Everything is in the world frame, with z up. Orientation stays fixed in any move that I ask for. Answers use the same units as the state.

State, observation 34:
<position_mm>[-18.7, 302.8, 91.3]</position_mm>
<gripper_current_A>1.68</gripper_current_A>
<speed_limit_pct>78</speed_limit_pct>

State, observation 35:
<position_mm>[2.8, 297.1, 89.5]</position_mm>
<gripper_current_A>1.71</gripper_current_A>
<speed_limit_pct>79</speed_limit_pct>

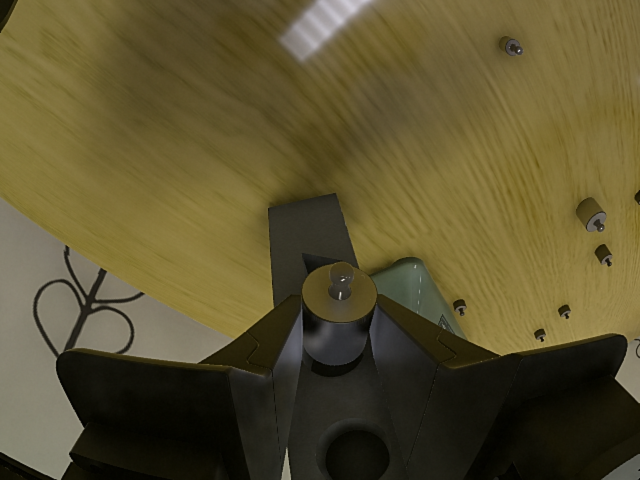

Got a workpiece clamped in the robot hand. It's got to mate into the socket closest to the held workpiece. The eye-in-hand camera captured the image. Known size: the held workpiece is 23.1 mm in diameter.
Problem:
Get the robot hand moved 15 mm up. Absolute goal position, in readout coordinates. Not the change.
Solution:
[2.8, 297.1, 104.5]
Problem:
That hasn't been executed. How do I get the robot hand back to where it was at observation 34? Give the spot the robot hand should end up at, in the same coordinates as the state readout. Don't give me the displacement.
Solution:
[-18.7, 302.8, 91.3]
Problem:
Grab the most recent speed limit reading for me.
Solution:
79%
